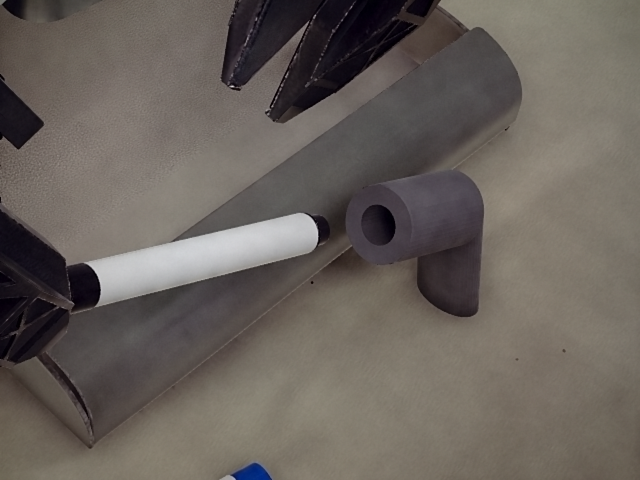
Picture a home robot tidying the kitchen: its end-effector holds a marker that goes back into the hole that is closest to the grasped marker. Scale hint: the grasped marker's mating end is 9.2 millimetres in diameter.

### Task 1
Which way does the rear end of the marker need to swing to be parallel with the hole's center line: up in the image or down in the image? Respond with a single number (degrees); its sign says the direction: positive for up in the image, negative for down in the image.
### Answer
0
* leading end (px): (318, 229)
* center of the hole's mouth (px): (378, 225)
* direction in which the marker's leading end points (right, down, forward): [0.66, -0.16, 0.73]
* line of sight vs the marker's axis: 43°
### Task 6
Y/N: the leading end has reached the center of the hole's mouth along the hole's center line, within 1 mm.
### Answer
no
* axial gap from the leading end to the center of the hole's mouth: 23.4 mm
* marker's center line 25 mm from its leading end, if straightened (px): (251, 245)
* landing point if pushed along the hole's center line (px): (377, 215)
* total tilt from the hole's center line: 6°
